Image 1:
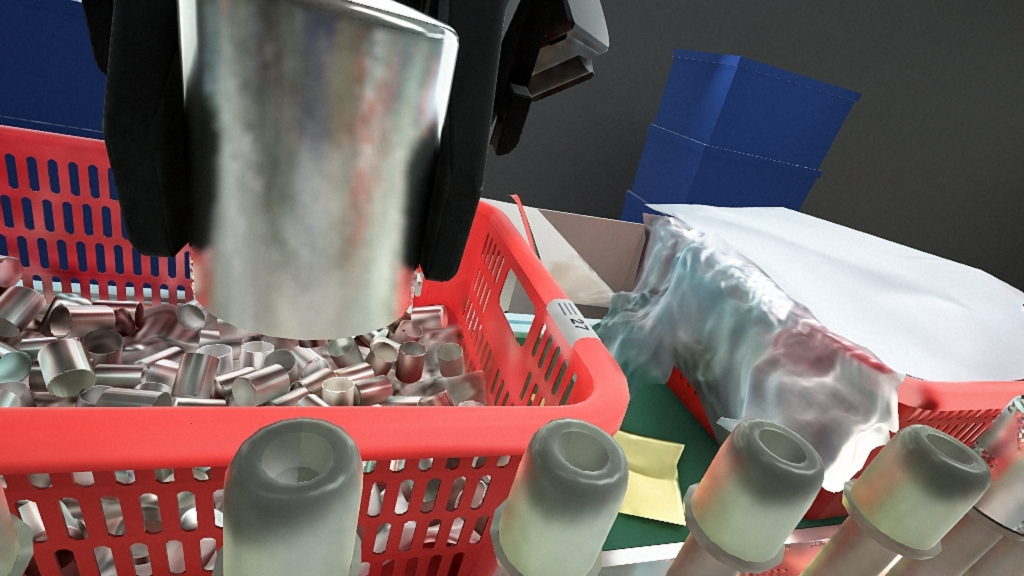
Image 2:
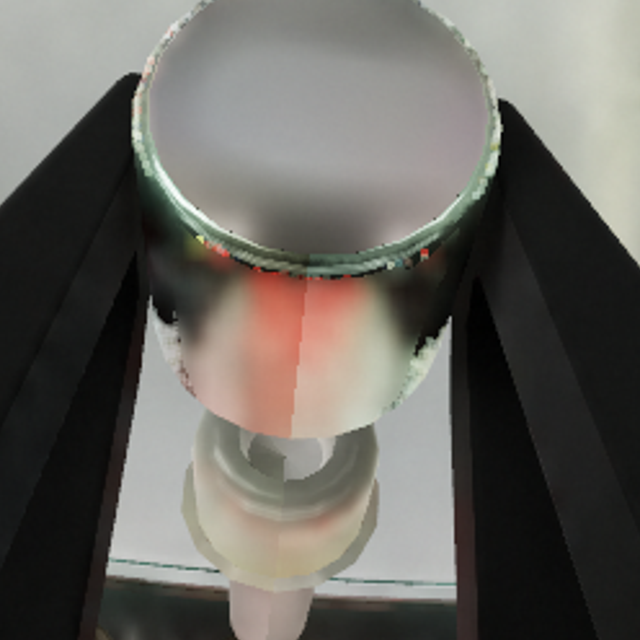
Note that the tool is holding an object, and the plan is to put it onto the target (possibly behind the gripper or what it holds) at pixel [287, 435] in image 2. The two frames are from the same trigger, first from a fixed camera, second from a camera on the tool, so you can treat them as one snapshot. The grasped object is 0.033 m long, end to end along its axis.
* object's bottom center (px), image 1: [311, 281]
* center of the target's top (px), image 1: [298, 452]
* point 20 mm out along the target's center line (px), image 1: [305, 346]
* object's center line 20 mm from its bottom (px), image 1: [323, 120]
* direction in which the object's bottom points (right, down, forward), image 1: [-0.24, 0.86, 0.44]
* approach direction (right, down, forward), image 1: [-0.23, 0.88, 0.42]
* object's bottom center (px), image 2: [299, 304]
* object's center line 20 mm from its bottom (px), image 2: [310, 193]
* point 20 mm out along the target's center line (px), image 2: [295, 372]
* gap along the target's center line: 31 mm
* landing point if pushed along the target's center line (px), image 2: [286, 416]
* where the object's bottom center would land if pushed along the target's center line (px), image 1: [299, 463]
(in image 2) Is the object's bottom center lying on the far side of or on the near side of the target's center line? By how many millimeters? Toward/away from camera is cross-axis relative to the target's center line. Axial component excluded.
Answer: far side, 2 mm
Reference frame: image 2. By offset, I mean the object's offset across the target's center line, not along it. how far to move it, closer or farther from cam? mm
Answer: closer, 2 mm
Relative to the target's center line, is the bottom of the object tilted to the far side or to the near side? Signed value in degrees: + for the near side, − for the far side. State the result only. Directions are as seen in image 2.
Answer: 2
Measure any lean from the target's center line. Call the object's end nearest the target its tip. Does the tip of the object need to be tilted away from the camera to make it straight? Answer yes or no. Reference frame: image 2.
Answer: yes
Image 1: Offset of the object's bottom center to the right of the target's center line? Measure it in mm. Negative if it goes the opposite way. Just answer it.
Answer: 0
